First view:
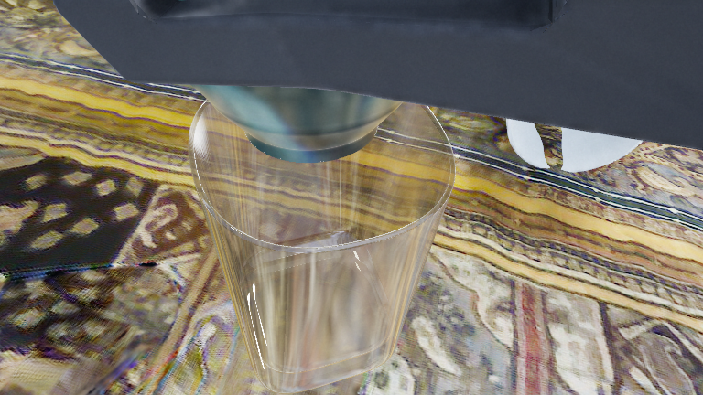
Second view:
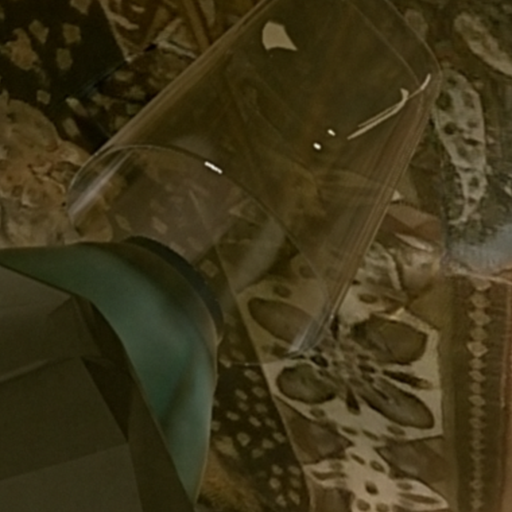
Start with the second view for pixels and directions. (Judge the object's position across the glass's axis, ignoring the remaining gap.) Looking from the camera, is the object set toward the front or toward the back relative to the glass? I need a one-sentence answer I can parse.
It is set toward the back.

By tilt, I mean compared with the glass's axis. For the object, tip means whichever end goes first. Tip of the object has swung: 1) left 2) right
2
